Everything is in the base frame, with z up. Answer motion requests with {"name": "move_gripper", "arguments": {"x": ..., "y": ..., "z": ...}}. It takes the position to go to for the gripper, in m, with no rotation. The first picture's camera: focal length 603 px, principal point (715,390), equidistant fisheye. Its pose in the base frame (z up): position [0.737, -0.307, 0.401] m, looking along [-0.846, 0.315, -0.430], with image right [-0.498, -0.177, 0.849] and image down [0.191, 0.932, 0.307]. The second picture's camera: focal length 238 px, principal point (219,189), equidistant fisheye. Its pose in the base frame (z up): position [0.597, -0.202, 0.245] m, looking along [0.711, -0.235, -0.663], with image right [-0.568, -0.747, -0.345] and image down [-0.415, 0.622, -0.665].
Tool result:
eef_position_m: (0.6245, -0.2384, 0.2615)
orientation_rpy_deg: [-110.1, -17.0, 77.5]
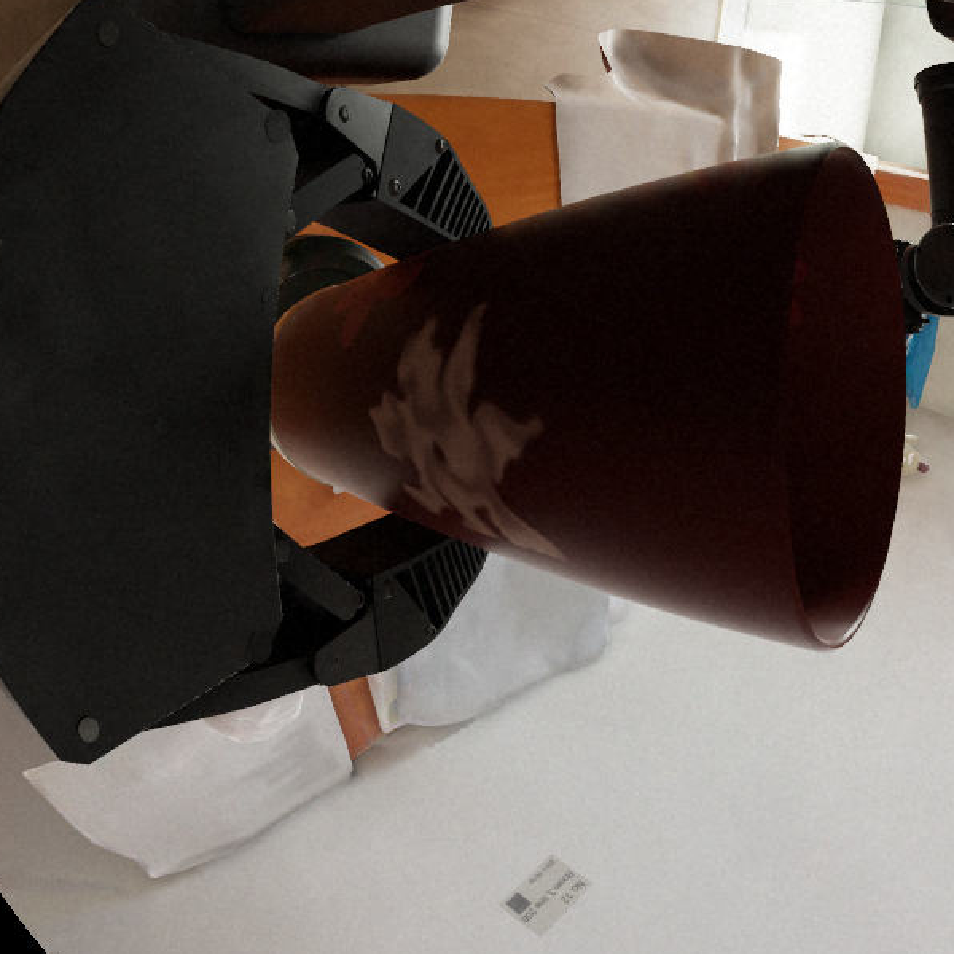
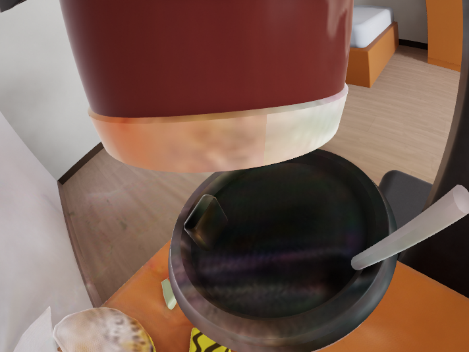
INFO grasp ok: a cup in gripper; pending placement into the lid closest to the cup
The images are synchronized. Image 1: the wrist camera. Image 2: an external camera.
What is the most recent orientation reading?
[-110.1, -17.0, 77.5]

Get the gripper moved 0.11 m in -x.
{"name": "move_gripper", "arguments": {"x": 0.5145, "y": -0.2384, "z": 0.2615}}
